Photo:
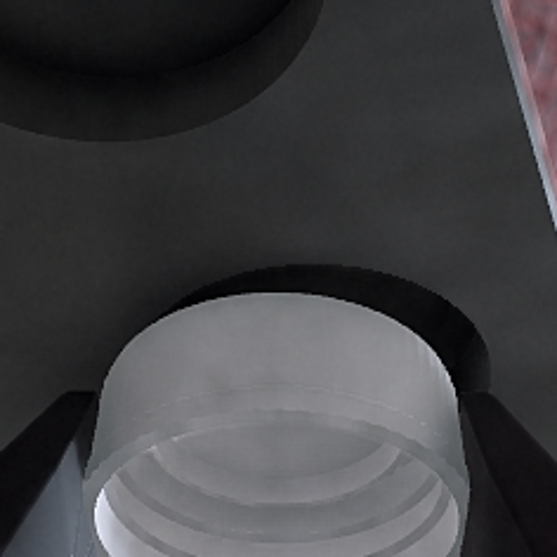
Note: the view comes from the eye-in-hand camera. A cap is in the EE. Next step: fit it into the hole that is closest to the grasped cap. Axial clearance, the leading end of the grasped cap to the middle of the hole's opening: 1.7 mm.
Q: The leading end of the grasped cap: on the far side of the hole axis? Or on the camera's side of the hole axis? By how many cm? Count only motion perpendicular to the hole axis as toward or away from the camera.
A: 0.0 cm

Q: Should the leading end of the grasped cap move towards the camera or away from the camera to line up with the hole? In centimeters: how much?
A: 0.0 cm
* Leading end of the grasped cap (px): (279, 396)
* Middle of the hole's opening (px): (311, 383)
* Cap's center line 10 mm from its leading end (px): (277, 490)
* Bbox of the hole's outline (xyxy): [132, 264, 490, 481]
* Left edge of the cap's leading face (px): (106, 395)
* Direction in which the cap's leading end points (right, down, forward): [0.01, -0.64, 0.77]
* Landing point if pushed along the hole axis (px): (279, 382)
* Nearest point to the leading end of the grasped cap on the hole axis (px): (311, 398)
